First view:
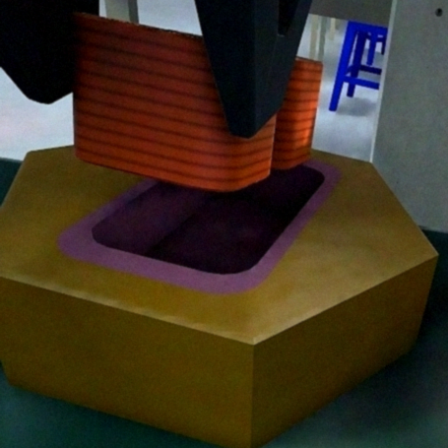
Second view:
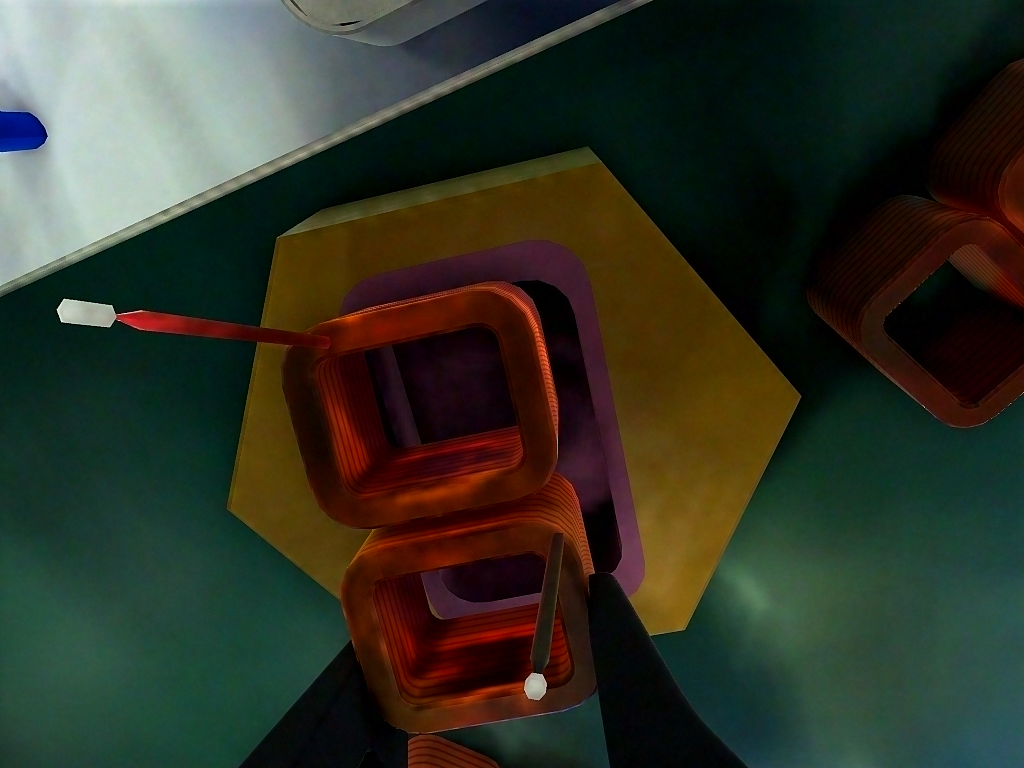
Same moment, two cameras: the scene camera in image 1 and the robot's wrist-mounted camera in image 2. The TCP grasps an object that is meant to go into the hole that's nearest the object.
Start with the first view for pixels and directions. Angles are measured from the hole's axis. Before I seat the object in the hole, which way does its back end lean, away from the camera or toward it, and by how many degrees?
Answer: Away from the camera, by 10.9 degrees.

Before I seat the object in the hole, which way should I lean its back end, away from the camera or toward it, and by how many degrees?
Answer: Toward the camera, by 10.9 degrees.

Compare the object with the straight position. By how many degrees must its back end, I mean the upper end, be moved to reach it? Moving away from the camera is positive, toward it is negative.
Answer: -10.9°

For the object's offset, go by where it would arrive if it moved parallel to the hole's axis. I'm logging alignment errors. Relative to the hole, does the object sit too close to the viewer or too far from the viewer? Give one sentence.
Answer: It sits too far from the viewer.

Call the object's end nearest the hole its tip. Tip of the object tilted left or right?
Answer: Left

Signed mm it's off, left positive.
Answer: 2.6 mm
